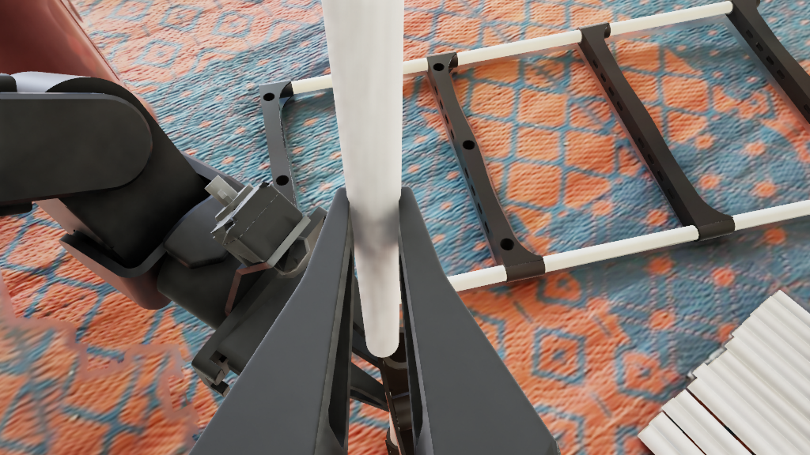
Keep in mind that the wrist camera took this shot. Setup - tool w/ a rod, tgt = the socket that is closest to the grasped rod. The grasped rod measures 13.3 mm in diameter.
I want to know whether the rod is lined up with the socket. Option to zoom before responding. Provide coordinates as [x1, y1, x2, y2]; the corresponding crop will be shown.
[310, 290, 440, 420]
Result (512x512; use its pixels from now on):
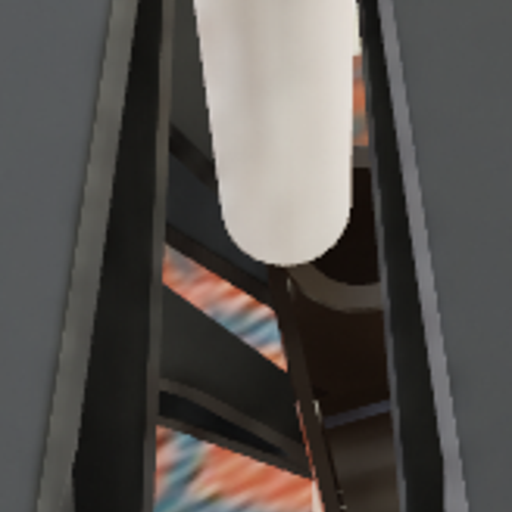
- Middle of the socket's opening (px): [359, 225]
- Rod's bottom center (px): [285, 203]
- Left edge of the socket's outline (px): [297, 228]
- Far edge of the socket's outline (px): [357, 167]
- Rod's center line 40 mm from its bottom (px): [277, 47]
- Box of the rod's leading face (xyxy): [222, 143, 349, 264]
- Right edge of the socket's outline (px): [421, 223]
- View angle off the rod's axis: 19.9°
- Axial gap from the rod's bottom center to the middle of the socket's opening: 13.1 mm
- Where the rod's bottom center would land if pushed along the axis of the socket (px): [288, 246]

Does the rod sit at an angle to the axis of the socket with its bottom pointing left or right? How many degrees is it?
Left, 0.3°

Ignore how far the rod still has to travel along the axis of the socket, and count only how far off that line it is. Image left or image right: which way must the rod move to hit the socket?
Image right

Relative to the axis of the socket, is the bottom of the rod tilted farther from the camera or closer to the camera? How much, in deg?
Farther, 0.8°

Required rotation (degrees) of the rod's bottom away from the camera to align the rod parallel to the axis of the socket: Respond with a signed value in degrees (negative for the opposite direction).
-0.8

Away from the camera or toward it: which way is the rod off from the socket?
toward

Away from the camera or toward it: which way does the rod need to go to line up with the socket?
away
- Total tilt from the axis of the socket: 0.9°
